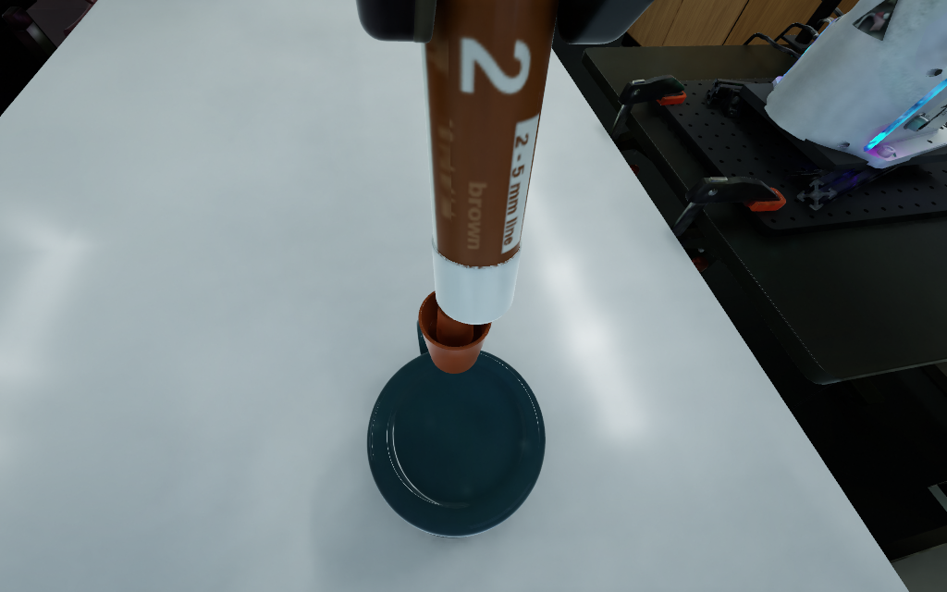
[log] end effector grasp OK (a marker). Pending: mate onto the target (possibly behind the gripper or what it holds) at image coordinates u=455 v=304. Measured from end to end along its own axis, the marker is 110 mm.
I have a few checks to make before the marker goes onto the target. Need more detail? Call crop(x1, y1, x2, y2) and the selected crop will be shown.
crop(380, 190, 580, 390)
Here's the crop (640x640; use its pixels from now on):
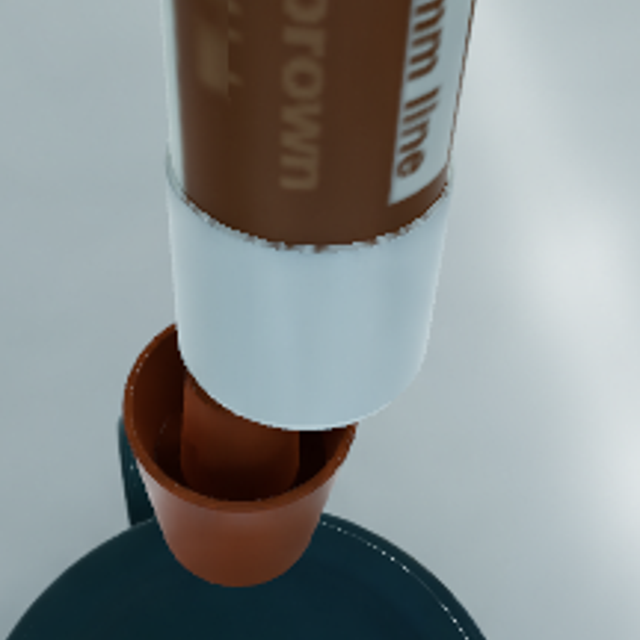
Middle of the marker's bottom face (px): [302, 340]
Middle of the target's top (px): [242, 366]
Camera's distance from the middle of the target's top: 8.4 cm
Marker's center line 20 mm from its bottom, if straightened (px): [323, 153]
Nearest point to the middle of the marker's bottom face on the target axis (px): [243, 333]
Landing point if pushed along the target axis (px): [298, 373]

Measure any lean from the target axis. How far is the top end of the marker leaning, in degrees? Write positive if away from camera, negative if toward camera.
+11°

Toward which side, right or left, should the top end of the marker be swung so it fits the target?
right

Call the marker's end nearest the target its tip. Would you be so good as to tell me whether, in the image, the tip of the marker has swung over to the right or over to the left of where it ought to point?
It has swung 2° over to the right.

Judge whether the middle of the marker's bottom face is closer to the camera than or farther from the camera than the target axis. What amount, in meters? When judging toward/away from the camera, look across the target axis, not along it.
Closer, 0.0002 m

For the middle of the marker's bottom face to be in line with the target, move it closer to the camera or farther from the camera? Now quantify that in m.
Farther, 0.0002 m
